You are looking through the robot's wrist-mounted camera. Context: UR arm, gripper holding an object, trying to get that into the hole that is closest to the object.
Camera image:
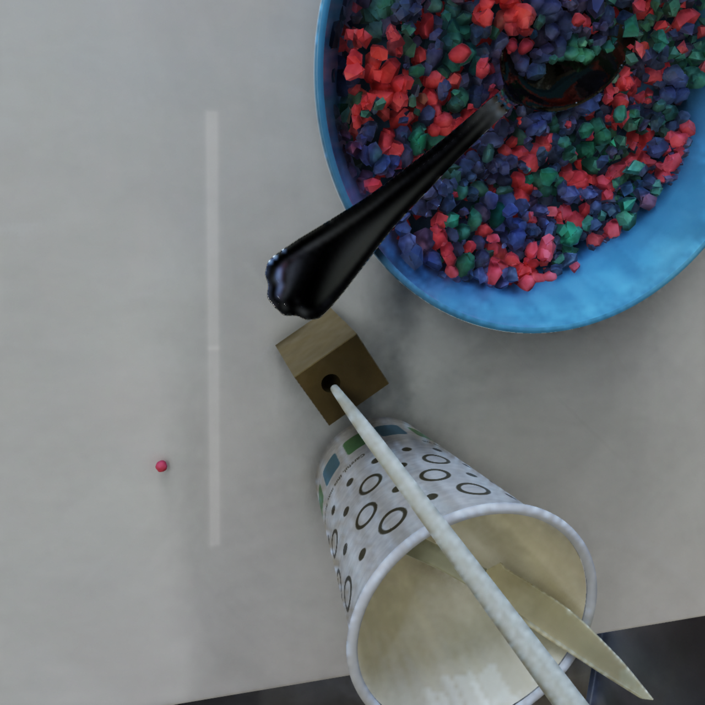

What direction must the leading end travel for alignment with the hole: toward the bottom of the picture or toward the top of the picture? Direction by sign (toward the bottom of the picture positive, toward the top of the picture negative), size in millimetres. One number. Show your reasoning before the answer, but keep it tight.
Leading end at (334, 388), hole at (330, 383)
Gap along the axis ≈ 2.2 mm
Pushed straight in, it lands at (332, 386)
Its miss has a component of 3.2 px toward the bottom of the picture
Scale that way ≈ 2.45 px/mm
Offset = 3.2 / 2.45 = 1.3 mm
Final answer: -1.3
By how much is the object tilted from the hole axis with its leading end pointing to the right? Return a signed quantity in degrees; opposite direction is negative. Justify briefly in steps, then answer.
Leading end at (334, 388)
50 mm back along its center line: (374, 441)
If it were straight, that would be at (373, 442)
The difference has a component of 1.2 px to the right
At about 3.05 px/mm, that's 1.2 / 3.05 = 0.4 mm
Its tail end leans asin(0.4 / 50) = 0° that way
Final answer: 0
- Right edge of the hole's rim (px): (340, 382)
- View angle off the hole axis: 24°
